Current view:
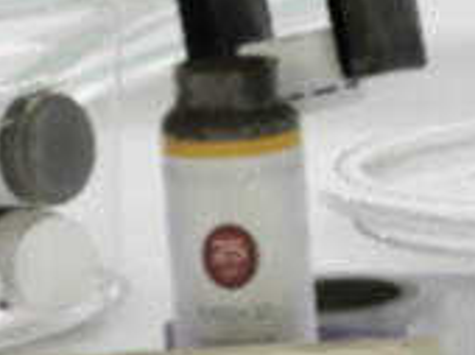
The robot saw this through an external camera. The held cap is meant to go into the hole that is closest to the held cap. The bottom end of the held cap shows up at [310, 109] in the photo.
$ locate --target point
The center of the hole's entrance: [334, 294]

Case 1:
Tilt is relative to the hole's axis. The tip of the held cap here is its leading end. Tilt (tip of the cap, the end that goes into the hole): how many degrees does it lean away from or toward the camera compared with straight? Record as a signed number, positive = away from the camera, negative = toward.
-7°

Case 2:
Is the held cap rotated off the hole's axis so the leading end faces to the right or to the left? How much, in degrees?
8° right

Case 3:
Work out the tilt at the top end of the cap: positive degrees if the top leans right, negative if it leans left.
-8°
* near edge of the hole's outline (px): [335, 311]
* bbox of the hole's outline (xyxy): [265, 278, 402, 311]
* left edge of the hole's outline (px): [265, 299]
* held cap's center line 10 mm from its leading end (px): [299, 55]
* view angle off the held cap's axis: 87°
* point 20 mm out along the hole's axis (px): [327, 187]
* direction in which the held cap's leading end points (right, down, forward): [0.21, 0.97, 0.11]
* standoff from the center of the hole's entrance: 34.6 mm
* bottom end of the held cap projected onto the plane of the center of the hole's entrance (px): [322, 297]
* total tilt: 11°
